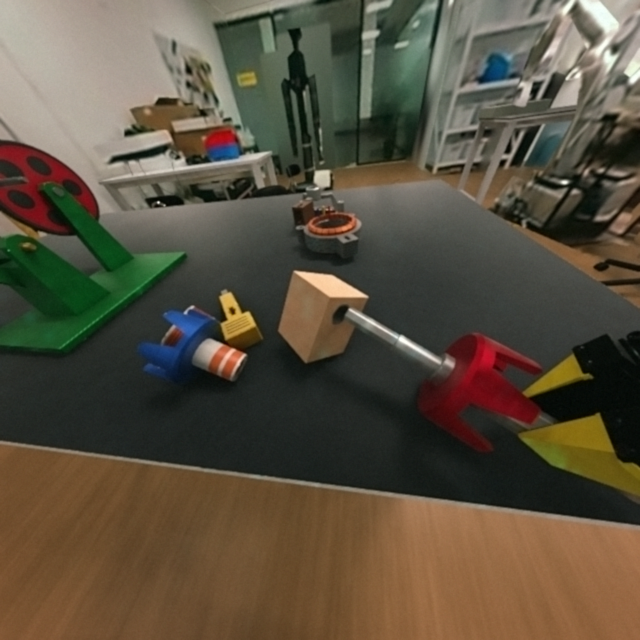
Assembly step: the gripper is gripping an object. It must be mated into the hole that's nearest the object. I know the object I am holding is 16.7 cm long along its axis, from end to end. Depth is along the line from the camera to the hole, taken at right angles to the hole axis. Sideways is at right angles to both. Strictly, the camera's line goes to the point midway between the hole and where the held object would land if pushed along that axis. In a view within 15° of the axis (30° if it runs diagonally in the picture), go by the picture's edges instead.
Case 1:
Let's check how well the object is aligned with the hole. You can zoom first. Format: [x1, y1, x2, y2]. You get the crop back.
[320, 280, 420, 380]
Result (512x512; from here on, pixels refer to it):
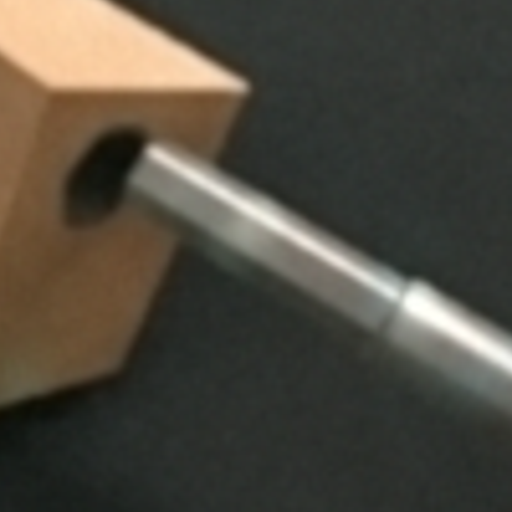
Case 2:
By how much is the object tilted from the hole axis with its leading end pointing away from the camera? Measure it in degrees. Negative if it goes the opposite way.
-20
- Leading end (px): (139, 170)
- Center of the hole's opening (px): (105, 176)
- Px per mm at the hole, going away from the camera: 3.8
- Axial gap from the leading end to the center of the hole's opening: 4.4 mm
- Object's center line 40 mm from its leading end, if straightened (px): (377, 341)
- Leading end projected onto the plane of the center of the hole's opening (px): (118, 154)
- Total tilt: 20°
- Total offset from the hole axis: 3.7 mm
